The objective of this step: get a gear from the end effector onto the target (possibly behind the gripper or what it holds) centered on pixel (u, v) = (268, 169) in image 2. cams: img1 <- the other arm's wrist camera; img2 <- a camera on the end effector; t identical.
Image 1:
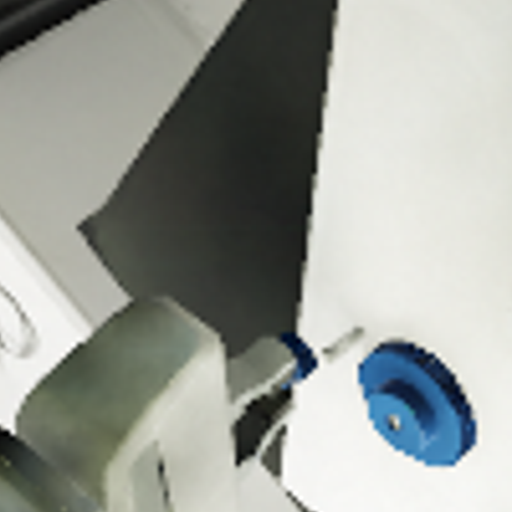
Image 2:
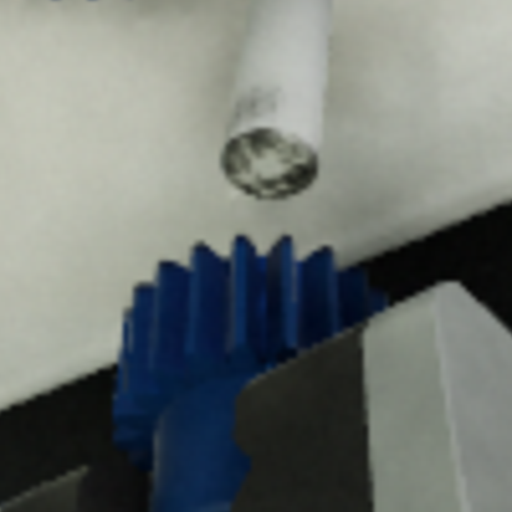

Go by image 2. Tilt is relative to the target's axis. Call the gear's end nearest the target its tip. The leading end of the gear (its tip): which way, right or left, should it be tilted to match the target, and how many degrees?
Right, 5°
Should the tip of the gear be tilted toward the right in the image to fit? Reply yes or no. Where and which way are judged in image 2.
yes
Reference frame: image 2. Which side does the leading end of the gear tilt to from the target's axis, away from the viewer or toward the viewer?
away
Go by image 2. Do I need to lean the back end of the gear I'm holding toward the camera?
No.
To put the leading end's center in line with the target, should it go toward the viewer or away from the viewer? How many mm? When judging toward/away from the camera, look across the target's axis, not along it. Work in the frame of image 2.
toward, 9.3 mm
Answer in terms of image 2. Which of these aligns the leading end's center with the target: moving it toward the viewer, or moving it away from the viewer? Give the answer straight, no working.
toward
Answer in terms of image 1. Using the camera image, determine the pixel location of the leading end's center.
(301, 350)
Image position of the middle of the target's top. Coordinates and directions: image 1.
(326, 357)
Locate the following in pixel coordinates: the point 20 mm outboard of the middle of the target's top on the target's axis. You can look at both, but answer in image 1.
(294, 381)
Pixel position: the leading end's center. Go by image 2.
(257, 329)
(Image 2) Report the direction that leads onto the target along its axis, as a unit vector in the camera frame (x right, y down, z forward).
[0.13, -0.81, 0.57]
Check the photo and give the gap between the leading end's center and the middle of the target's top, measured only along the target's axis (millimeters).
8.9 mm
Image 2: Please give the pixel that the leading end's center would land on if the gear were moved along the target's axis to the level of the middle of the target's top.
(268, 244)
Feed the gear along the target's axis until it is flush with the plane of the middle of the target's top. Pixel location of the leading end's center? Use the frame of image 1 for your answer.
(316, 339)
